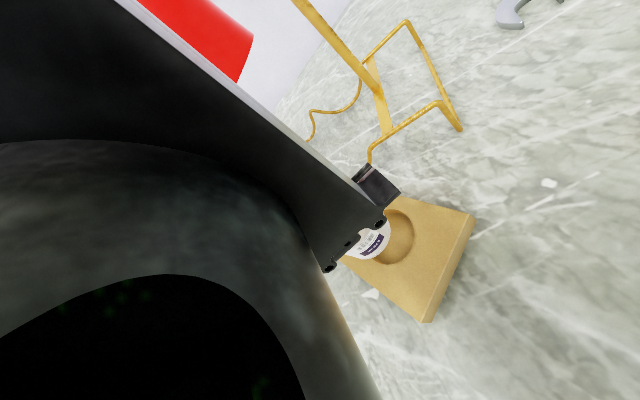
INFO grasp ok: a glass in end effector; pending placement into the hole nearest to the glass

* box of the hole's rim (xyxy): [363, 209, 414, 264]
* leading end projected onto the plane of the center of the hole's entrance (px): [373, 237]
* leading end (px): [367, 234]
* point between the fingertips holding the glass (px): [240, 144]
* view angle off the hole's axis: 33°
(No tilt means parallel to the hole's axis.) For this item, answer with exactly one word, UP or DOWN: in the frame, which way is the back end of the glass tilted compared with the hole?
UP
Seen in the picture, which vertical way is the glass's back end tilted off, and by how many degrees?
Up, 8°
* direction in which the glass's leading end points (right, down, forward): [0.68, 0.45, 0.58]
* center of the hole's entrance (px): [386, 235]
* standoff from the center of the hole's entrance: 10.9 mm
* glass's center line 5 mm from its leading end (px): [364, 232]
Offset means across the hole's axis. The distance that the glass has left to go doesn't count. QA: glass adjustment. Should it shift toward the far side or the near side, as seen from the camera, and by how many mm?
Near side, 13.1 mm
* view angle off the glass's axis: 39°
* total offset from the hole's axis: 14.4 mm
